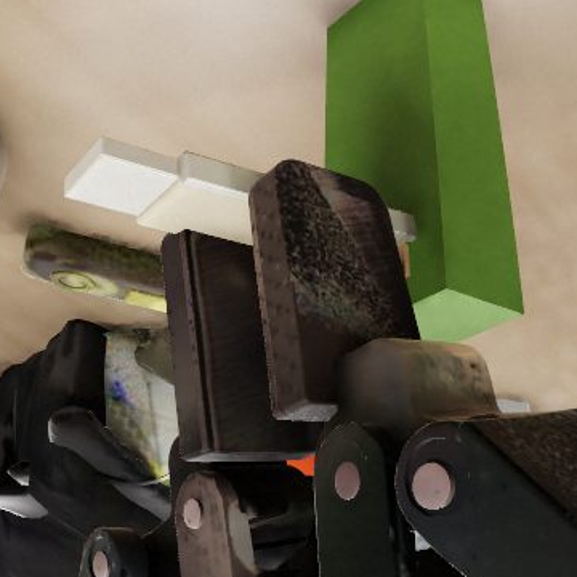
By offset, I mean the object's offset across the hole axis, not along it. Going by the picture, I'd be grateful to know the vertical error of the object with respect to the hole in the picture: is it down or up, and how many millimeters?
Up, 6 mm

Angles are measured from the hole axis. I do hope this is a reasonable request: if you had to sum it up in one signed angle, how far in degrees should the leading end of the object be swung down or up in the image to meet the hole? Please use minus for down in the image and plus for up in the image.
-7°

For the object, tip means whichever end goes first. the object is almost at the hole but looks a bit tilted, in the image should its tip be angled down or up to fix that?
its tip should be angled down.

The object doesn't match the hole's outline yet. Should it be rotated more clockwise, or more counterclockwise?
It should be rotated more clockwise.

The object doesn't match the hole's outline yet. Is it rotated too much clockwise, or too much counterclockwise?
It's rotated too much counterclockwise.

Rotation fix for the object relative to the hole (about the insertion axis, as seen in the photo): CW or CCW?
CW

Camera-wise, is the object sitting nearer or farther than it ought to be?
nearer

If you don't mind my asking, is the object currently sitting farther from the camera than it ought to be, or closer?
closer

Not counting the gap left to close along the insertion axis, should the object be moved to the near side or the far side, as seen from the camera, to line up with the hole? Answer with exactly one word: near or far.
far

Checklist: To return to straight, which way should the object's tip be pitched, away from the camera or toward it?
The tip should be pitched 5° toward the camera.

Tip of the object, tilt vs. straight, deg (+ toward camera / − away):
-5°
